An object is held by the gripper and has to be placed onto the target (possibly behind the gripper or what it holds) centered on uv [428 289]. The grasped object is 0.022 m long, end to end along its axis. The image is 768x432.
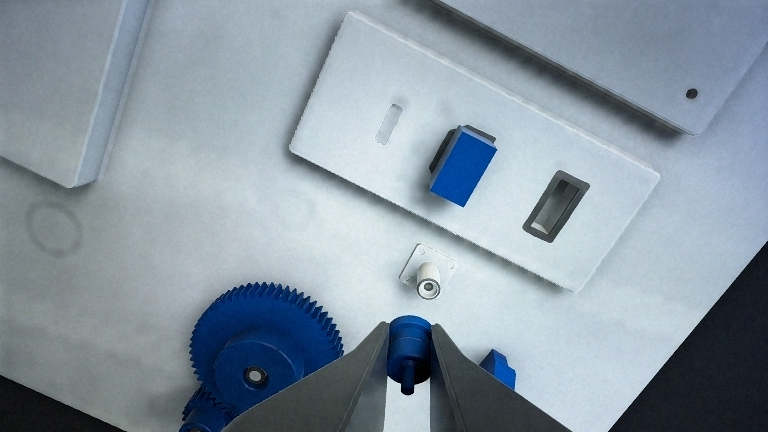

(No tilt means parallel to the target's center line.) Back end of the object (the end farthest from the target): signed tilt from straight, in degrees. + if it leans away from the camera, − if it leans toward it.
14.9°
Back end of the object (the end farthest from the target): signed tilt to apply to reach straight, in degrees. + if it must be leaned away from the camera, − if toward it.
-14.9°
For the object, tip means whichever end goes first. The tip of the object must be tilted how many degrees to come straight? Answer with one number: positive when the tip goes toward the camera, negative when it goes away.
-14.9°
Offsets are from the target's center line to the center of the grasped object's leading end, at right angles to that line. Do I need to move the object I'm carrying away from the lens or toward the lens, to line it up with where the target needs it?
I need to move it toward the lens.
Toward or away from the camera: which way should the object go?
Toward the camera
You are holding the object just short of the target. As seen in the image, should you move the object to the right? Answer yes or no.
Yes
